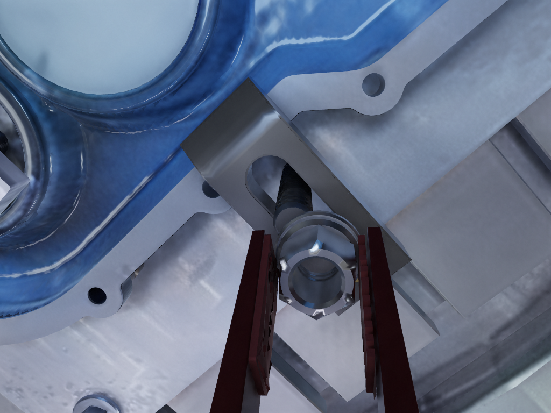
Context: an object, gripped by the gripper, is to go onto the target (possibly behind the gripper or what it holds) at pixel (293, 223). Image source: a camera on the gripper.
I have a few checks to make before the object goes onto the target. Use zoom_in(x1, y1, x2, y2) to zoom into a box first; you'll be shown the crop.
zoom_in(250, 190, 400, 340)
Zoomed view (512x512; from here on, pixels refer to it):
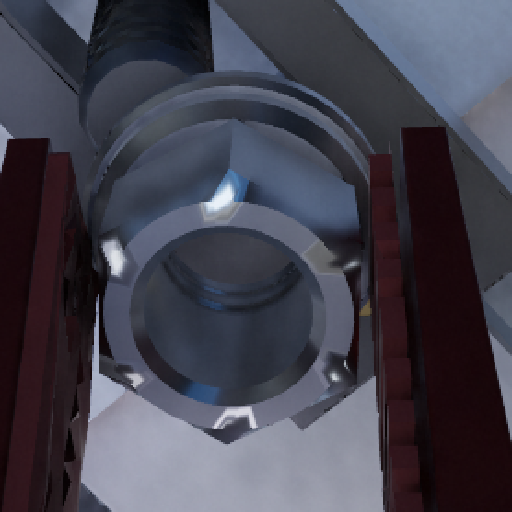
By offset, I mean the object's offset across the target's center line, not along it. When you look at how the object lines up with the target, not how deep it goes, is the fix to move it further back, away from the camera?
No
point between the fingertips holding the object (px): (229, 216)
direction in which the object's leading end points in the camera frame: [0.12, -0.26, 0.96]
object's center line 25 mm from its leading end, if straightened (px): (245, 324)
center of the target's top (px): (146, 116)
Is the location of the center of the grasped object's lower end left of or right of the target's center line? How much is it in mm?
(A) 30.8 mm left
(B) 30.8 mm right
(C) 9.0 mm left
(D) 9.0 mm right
D
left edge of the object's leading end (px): (83, 215)
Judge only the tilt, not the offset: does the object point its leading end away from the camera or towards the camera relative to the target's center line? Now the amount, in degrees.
away, 1.5°
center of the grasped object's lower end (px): (235, 216)
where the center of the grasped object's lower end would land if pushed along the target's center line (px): (234, 207)
